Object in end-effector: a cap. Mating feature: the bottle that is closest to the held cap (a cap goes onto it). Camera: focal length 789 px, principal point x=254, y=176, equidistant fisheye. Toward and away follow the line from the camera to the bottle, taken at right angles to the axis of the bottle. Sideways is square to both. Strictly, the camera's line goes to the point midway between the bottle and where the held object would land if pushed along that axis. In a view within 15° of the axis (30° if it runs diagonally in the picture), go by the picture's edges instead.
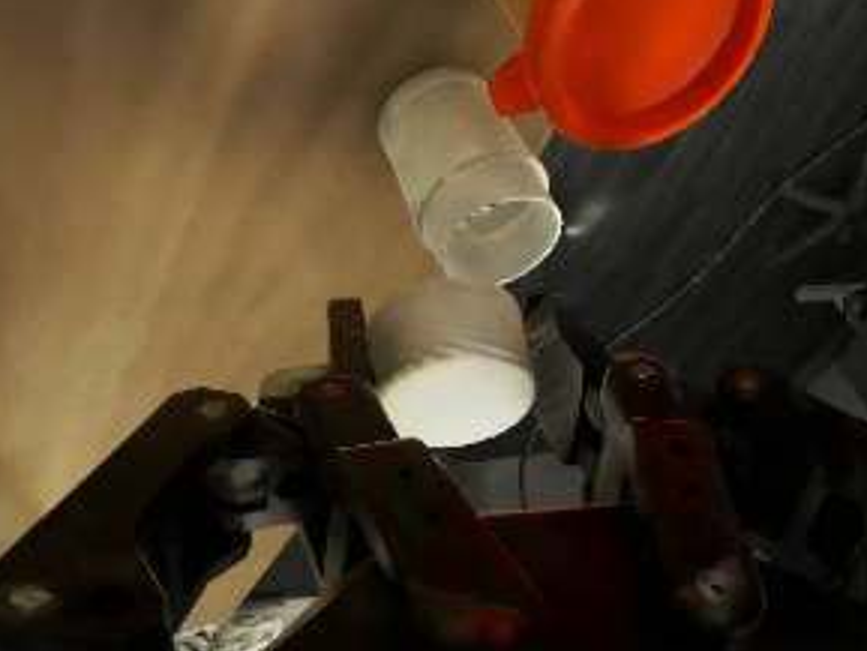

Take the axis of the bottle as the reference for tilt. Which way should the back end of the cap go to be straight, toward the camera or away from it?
Away from the camera, by 7°.
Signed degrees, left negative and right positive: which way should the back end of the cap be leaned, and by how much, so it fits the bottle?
+9°
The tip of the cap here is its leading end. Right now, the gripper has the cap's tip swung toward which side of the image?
Right
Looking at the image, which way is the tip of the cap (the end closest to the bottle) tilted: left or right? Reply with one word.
right
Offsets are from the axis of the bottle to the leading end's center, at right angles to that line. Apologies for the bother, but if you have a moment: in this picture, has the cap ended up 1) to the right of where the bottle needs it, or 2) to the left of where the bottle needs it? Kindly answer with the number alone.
2
